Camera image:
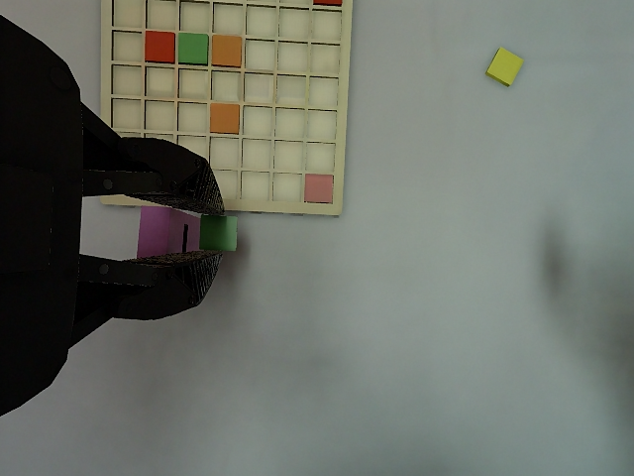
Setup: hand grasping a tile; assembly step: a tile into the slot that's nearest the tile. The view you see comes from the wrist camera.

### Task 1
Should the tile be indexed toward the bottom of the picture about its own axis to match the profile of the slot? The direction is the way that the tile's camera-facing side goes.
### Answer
No

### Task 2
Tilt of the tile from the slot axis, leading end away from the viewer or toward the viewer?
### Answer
Toward

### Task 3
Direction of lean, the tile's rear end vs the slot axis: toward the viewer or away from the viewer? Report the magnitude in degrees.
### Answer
Away, 8 degrees
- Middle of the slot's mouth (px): (184, 244)
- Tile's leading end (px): (200, 232)
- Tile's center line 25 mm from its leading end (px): (236, 233)
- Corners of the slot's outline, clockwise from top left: (184, 225), (187, 226), (185, 262), (181, 263)
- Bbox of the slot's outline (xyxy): [181, 225, 187, 263]
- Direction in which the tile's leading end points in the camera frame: [-0.99, -0.05, -0.16]
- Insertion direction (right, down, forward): [-1.00, -0.05, -0.03]
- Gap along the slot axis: 13.3 mm
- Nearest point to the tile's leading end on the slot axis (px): (202, 245)
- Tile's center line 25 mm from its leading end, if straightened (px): (235, 233)
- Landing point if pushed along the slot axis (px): (182, 231)
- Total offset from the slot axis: 10.9 mm
